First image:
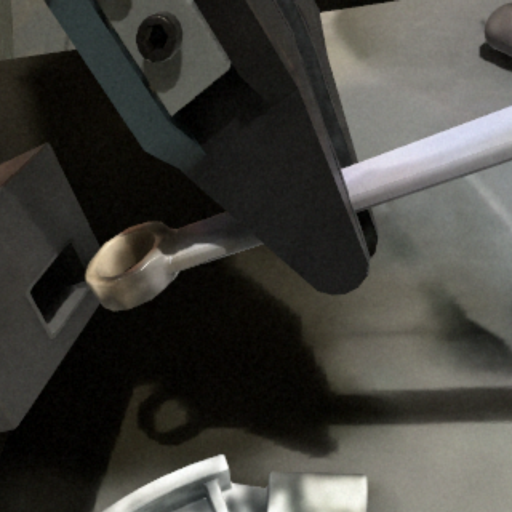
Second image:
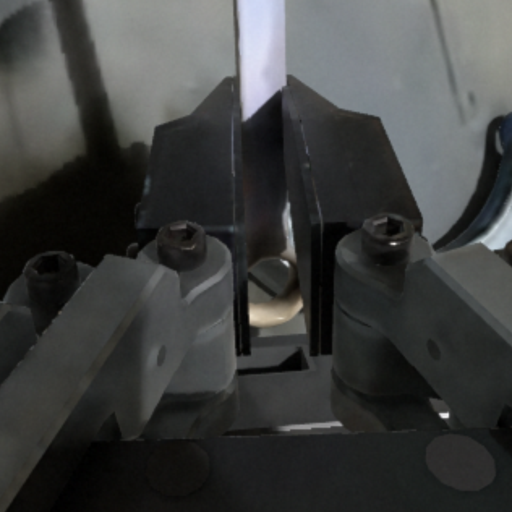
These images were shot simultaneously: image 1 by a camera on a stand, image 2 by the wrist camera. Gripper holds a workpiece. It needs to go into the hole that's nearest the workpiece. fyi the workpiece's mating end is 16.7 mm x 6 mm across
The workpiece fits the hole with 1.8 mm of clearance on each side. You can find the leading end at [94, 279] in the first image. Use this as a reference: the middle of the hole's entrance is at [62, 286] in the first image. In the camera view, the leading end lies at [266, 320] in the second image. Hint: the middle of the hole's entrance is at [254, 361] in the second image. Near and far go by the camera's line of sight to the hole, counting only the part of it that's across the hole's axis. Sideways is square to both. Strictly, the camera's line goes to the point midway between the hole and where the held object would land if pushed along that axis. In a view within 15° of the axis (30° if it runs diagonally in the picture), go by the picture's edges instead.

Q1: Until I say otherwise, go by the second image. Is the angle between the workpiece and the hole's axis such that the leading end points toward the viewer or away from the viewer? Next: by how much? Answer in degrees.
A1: Away, 1°
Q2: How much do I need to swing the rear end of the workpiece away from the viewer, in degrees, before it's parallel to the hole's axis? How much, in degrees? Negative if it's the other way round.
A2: 1
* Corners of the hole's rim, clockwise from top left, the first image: [70, 240], [91, 282], [53, 336], [28, 291]
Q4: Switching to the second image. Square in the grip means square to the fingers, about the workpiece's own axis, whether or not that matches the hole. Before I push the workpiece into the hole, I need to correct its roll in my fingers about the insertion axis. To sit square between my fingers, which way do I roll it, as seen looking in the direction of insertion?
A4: Clockwise
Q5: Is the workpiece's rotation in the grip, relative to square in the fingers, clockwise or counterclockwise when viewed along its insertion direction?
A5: Counterclockwise
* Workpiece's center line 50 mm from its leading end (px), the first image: [386, 176]
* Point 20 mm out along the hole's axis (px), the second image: [250, 266]
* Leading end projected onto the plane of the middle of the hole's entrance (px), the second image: [267, 361]
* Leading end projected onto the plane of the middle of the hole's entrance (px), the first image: [56, 291]
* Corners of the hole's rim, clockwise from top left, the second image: [201, 352], [300, 344], [310, 370], [204, 378]
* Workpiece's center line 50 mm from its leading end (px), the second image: [259, 60]
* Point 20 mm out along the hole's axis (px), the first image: [154, 256]
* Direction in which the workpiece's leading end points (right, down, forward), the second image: [0.05, 0.96, 0.28]
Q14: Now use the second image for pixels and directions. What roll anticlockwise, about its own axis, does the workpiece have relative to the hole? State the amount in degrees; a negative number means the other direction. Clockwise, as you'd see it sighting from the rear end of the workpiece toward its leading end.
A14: 11
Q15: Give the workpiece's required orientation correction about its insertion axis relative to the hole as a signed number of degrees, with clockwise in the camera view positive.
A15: 11°
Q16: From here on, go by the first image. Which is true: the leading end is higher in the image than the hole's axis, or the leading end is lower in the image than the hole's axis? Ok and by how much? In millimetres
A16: Lower, 0.5 mm
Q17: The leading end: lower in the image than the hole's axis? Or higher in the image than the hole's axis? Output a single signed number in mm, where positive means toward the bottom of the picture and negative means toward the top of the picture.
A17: 0.5
